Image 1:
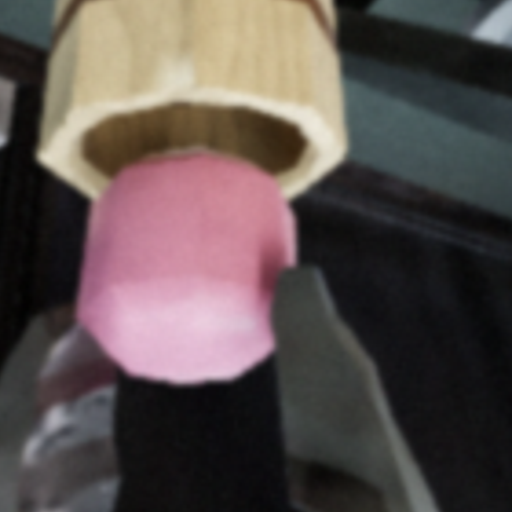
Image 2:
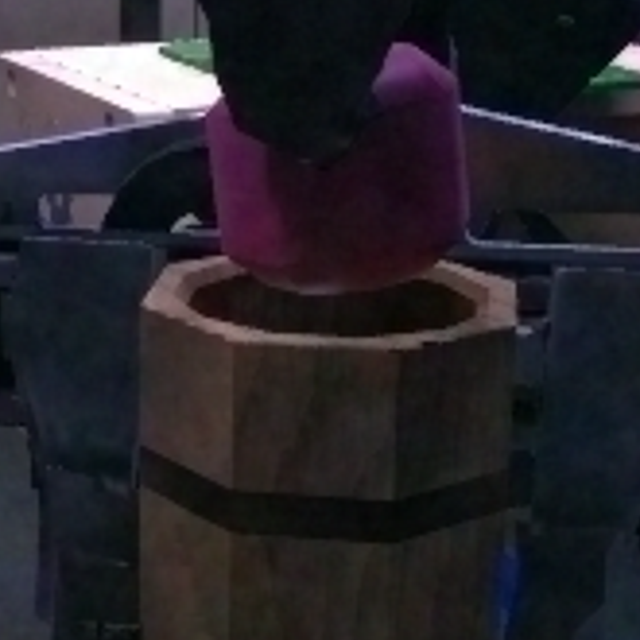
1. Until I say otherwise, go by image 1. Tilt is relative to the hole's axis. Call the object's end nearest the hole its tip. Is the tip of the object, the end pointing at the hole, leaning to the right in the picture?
Yes
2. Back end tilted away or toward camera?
toward
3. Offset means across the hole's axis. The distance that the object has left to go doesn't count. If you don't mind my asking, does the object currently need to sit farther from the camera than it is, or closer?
closer
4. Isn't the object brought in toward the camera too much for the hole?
No
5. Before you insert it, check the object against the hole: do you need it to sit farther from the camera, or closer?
Closer
